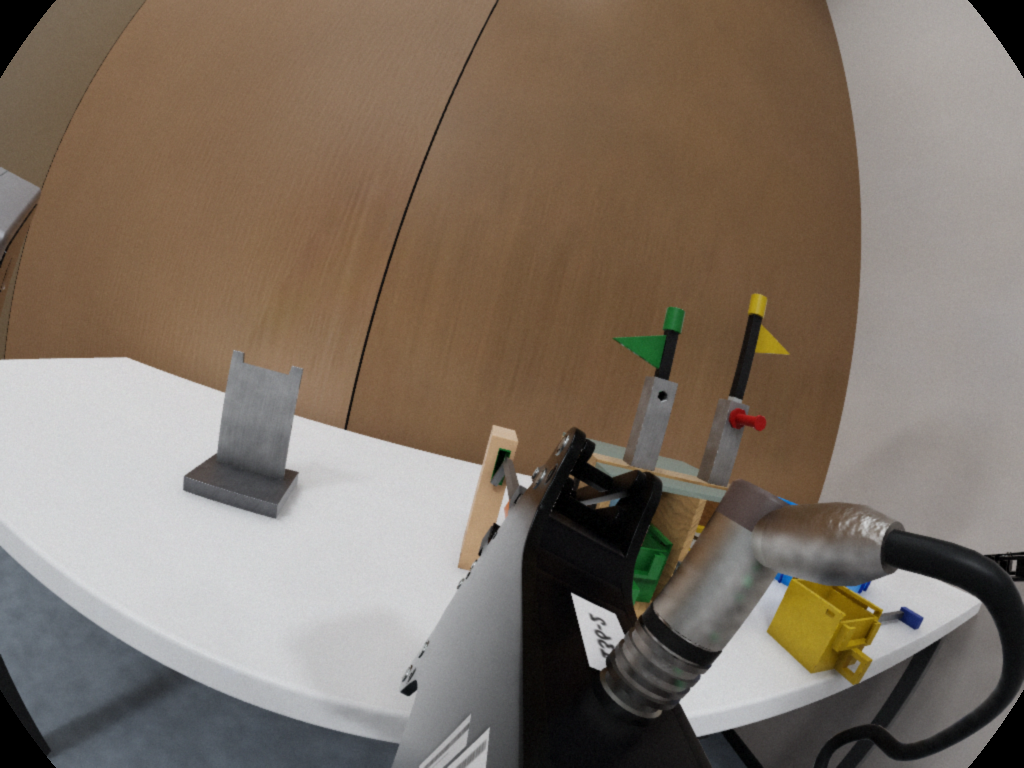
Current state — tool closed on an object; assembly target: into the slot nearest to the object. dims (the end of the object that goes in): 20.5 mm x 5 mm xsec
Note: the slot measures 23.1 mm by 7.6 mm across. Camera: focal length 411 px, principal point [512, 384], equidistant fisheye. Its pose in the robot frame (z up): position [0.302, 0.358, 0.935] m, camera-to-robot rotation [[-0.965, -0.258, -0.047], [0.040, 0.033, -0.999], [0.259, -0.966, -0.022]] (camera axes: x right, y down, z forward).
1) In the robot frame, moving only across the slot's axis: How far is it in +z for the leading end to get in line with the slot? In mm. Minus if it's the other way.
2

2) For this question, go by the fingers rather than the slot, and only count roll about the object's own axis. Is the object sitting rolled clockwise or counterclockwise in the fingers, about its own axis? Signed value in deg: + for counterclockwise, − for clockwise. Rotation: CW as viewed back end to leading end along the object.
0

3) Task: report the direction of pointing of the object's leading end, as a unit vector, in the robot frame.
[0.02, -1.00, -0.01]

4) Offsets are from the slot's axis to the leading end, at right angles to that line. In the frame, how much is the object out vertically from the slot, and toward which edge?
2 mm, toward the bottom edge

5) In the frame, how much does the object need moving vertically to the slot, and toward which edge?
2 mm, toward the top edge

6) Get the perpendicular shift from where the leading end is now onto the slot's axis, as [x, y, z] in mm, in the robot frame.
[1.1, 0.0, 2.0]

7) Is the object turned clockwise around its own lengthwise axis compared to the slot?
yes

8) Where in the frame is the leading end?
[501, 470]

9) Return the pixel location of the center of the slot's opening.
[500, 466]

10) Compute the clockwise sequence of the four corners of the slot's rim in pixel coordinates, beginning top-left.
[499, 449], [510, 452], [501, 483], [491, 481]

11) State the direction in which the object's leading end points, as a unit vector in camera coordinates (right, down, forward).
[-0.06, -0.03, 1.00]

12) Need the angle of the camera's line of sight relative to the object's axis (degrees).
14 degrees

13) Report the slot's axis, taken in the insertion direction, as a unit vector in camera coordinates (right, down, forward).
[-0.04, -0.03, 1.00]

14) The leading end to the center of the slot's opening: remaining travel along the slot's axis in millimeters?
Unclear when looking along the axis: roughly 0 to 21 mm. A look from the side would settle it.

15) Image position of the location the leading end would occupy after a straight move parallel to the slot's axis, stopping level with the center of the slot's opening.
[501, 470]

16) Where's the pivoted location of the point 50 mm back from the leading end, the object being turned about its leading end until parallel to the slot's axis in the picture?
[502, 492]

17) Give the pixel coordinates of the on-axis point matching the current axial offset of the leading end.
[500, 467]
